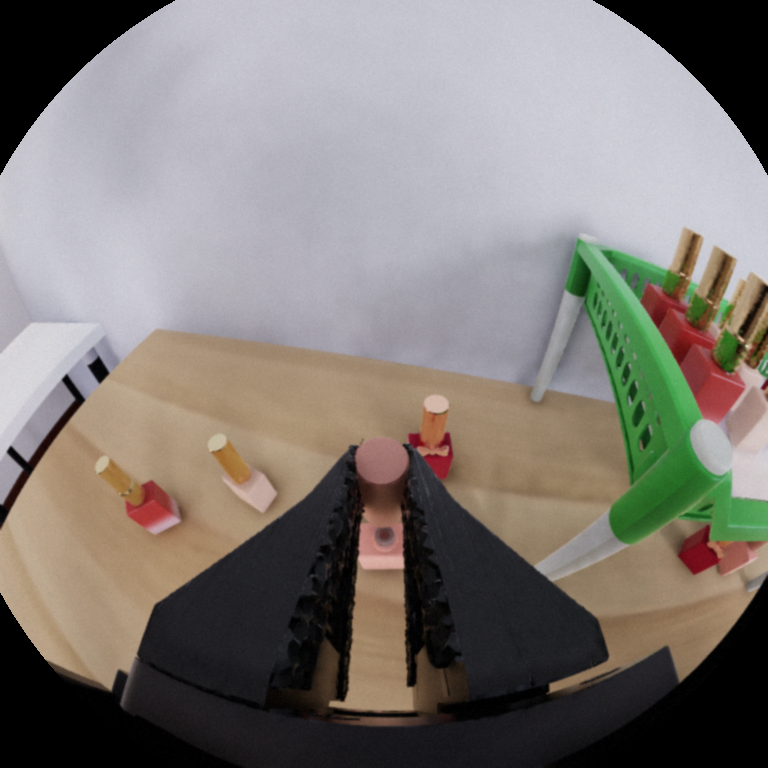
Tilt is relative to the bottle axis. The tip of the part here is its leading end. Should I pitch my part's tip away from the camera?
No.
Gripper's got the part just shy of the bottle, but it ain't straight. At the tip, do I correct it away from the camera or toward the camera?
Toward
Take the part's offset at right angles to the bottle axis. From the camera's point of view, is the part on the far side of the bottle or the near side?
The near side
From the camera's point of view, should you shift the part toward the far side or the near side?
The far side
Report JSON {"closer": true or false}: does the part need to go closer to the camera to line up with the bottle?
{"closer": false}
